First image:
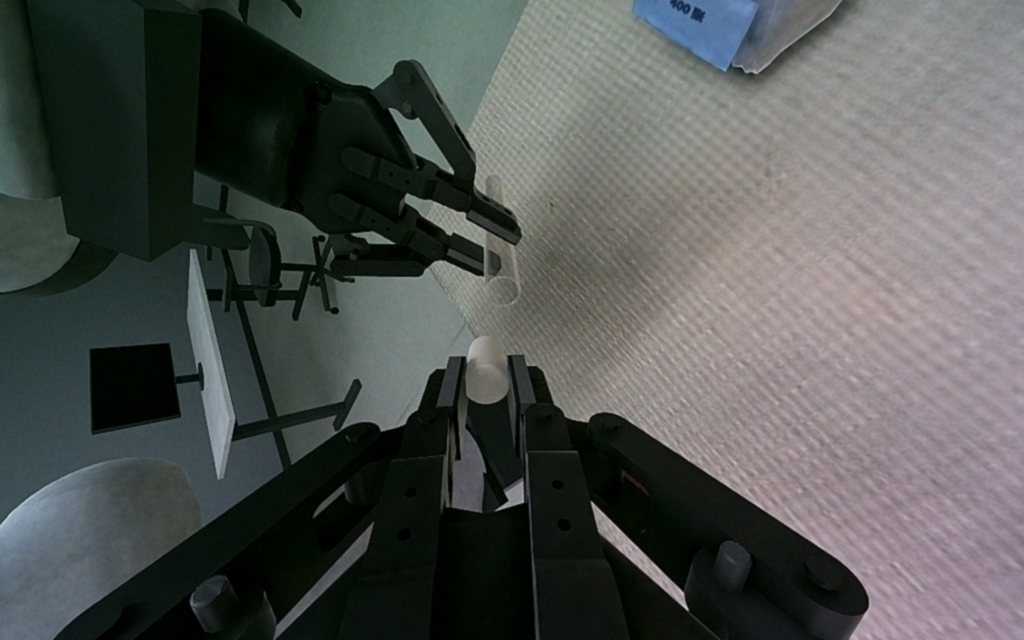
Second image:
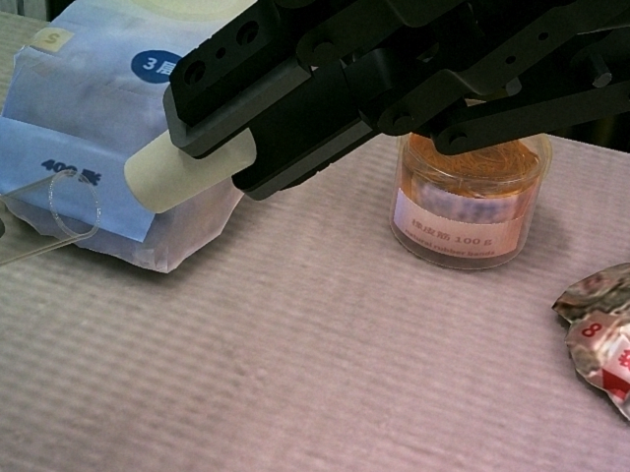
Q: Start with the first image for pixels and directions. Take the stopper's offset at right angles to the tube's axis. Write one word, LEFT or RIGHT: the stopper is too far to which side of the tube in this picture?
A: LEFT
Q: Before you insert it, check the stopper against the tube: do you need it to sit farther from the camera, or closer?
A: Closer
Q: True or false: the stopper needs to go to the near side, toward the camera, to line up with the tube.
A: True
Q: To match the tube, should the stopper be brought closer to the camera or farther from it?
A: Closer
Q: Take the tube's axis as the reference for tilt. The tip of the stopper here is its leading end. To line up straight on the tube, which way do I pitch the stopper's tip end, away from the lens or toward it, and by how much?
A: Toward the lens, 14°
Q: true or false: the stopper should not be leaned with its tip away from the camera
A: true
